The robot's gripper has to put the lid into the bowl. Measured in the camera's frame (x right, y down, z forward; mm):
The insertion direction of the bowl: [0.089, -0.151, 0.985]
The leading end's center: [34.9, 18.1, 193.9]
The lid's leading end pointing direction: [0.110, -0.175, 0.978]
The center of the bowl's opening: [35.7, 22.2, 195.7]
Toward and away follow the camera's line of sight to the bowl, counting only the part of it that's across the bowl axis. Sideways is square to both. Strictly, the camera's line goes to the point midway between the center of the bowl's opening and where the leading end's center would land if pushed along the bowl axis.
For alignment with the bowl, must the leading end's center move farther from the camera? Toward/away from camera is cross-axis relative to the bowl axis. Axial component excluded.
Yes
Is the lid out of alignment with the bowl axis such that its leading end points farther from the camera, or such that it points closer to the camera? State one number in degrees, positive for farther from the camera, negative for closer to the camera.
-1
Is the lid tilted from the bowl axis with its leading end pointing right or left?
Right
